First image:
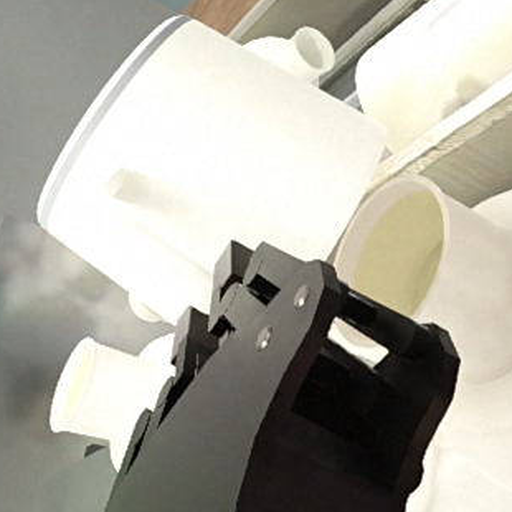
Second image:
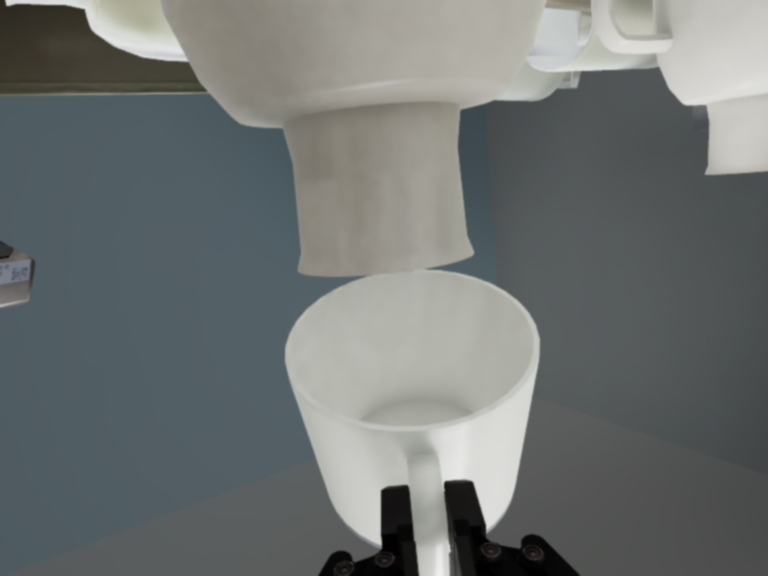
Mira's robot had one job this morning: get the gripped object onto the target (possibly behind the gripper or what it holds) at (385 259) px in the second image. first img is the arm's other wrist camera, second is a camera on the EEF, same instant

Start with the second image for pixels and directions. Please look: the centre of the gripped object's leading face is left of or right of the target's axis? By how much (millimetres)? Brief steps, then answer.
Leading end at [410, 335], target at [385, 259]
Gap along the axis ≈ 28.6 mm
Pushed straight on, it lands at [402, 258]
Its miss has a component of 17.2 px right
Scale that way ≈ 2.83 px/mm
Offset = 17.2 / 2.83 = 6.1 mm
So: right, 6.1 mm
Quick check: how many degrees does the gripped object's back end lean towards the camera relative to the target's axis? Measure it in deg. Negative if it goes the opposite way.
-23
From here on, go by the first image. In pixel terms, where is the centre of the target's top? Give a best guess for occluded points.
[385, 257]
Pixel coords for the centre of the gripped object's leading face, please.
[308, 242]
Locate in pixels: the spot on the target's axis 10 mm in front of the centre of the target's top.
[362, 247]
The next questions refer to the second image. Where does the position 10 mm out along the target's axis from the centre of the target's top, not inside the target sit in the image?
[388, 287]
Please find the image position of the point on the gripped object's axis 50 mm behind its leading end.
[417, 431]
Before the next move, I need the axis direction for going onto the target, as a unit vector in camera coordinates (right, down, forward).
[-0.10, -0.98, -0.18]
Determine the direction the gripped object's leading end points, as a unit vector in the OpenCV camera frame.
[-0.08, -0.83, -0.55]
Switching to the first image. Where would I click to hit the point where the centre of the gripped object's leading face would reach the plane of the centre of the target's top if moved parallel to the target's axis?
[375, 270]
